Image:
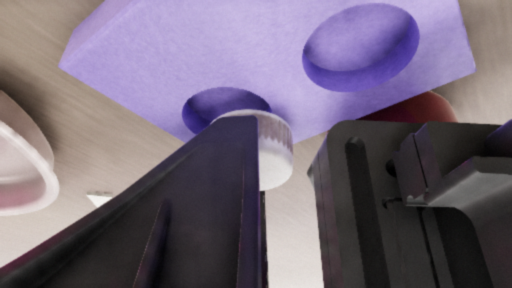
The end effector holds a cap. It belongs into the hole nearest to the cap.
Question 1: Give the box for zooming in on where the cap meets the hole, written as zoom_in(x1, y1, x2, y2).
zoom_in(110, 10, 340, 240)
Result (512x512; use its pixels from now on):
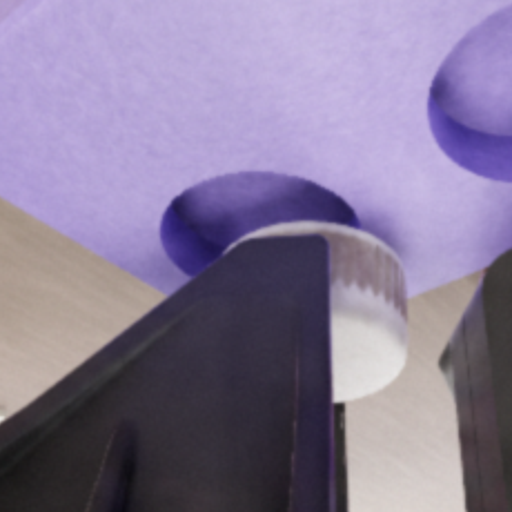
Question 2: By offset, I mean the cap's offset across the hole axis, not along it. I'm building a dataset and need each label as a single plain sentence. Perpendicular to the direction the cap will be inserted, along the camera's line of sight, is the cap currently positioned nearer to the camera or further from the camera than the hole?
It is positioned further from the camera.
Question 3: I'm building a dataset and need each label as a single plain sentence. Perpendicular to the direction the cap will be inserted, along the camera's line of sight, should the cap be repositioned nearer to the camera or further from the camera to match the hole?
It should be repositioned nearer to the camera.
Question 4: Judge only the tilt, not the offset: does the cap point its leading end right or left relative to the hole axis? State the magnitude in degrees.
Right, 1°
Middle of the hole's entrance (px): [262, 241]
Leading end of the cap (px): [310, 280]
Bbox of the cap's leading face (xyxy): [215, 219, 405, 330]
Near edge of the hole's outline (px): [260, 171]
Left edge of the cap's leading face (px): [215, 277]
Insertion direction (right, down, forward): [-0.01, -0.83, 0.55]
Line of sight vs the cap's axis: 55°
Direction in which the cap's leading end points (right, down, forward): [0.01, -0.83, 0.56]
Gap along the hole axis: 2.3 mm
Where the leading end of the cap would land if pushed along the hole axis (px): [310, 269]
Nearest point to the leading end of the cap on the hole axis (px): [261, 253]
